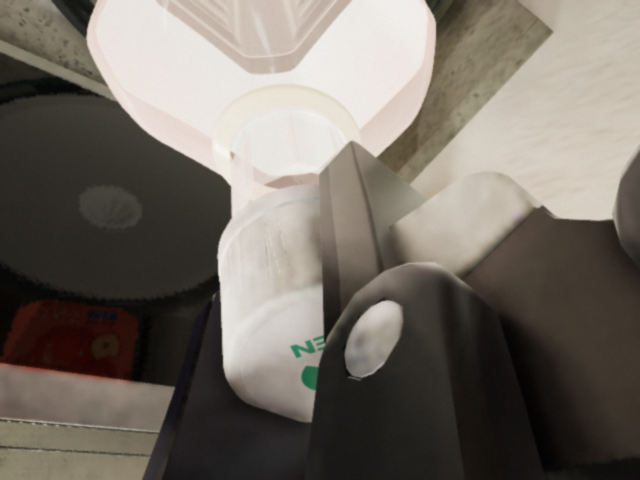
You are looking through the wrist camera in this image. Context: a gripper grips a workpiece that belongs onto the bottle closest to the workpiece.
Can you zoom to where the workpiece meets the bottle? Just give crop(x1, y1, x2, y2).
crop(160, 110, 470, 420)
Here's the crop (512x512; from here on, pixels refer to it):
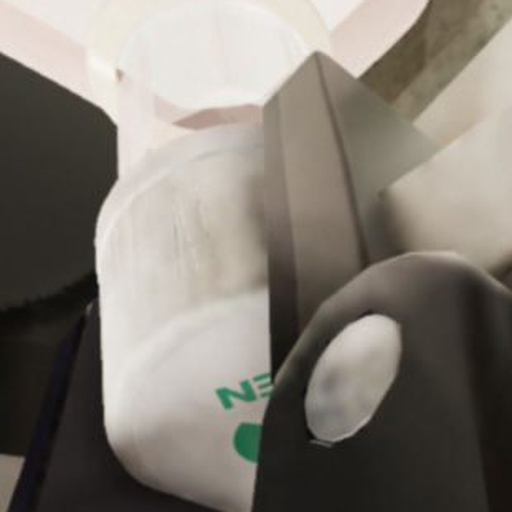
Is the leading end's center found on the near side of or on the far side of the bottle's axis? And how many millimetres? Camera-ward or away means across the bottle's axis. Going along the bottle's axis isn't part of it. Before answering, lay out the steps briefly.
Leading end at (244, 245), bottle at (233, 177)
Gap along the axis ≈ 8.7 mm
Pushed straight on, it lands at (235, 188)
Its miss has a component of 10.8 px to the far side
Scale that way ≈ 6.26 px/mm
Offset = 10.8 / 6.26 = 1.7 mm
Final answer: Far side, 1.7 mm
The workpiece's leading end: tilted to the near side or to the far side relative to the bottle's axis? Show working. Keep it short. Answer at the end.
Leading end at (244, 245)
10 mm back along its center line: (258, 311)
If it were straight, that would be at (257, 322)
The difference has a component of 9.4 px to the near side
At about 5.97 px/mm, that's 9.4 / 5.97 = 1.6 mm
Its back end leans asin(1.6 / 10) = 9° that way, so its leading end points to the far side
Final answer: Far side
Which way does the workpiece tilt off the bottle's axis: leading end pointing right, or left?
Left
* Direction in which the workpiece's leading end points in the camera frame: [-0.16, -0.60, 0.78]
